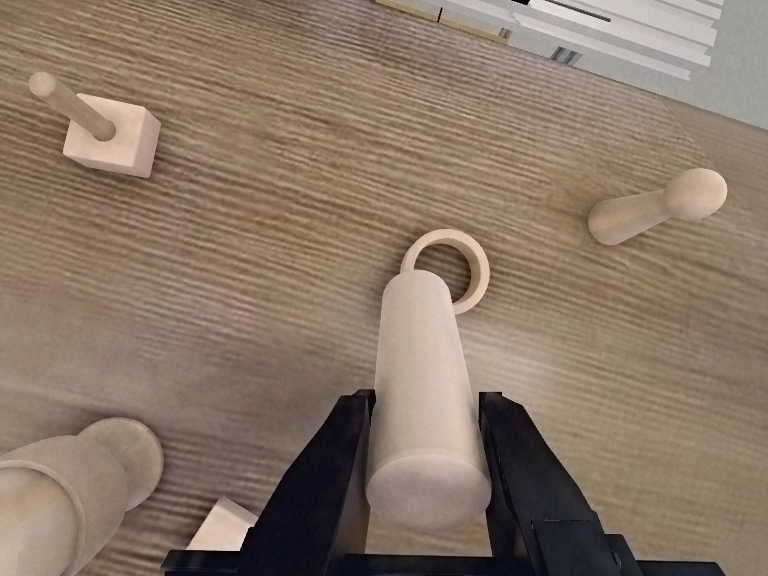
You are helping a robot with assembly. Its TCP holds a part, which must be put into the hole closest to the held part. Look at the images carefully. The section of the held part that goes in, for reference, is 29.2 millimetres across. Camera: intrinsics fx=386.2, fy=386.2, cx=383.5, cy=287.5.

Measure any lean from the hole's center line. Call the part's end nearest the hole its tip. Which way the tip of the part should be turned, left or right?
It should be turned to the left.
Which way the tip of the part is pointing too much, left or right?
It points too much to the right.
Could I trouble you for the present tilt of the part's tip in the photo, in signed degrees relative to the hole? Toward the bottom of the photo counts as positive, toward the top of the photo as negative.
-31°
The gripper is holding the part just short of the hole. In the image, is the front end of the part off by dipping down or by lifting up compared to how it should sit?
up
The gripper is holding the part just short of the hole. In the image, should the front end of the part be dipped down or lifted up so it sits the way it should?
down
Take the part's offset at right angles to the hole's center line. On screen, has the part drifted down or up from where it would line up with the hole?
Down
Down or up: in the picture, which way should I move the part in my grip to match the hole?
up
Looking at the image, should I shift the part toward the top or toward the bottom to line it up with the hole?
Shift it toward the top of the image.
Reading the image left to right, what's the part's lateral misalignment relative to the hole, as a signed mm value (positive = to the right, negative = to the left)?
-16.5 mm
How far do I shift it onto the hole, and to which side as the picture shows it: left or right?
16.5 mm to the right
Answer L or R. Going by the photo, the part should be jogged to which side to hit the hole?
R
